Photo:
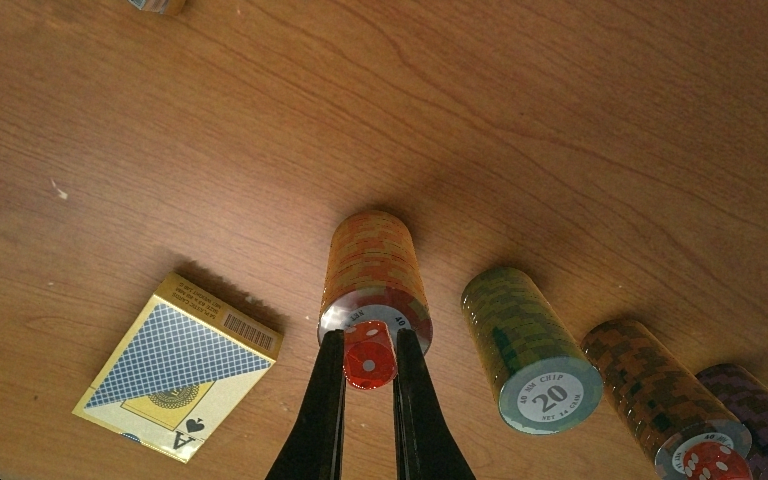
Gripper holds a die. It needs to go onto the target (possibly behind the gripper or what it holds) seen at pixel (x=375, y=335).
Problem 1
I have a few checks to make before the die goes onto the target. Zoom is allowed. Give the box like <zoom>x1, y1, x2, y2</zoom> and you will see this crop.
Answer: <zoom>220, 210, 490, 480</zoom>
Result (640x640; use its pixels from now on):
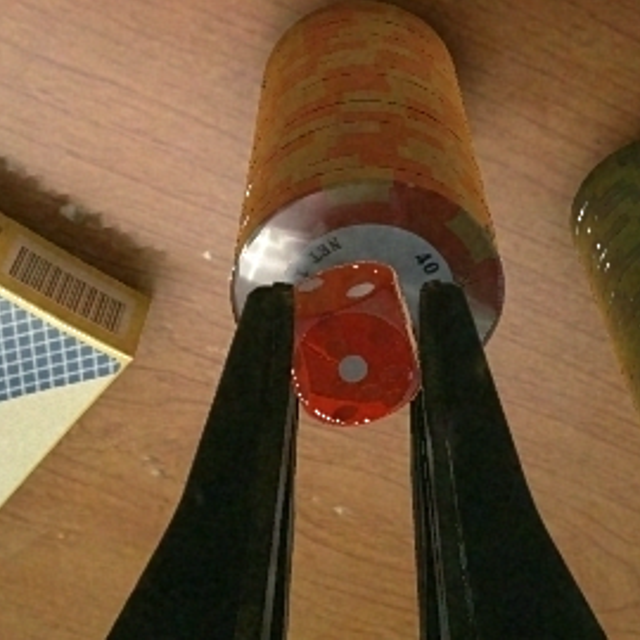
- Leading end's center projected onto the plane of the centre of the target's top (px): (351, 298)
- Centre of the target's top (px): (368, 296)
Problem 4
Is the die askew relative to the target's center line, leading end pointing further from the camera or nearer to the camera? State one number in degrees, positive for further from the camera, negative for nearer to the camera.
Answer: 15
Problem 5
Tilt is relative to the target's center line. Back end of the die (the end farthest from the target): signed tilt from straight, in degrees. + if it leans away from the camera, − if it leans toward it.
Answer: -15°
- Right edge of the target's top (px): (505, 292)
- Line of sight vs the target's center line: 38°
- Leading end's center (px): (351, 316)
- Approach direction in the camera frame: [-0.04, -0.42, 0.91]
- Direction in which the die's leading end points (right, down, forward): [-0.05, -0.18, 0.98]
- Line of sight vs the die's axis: 24°
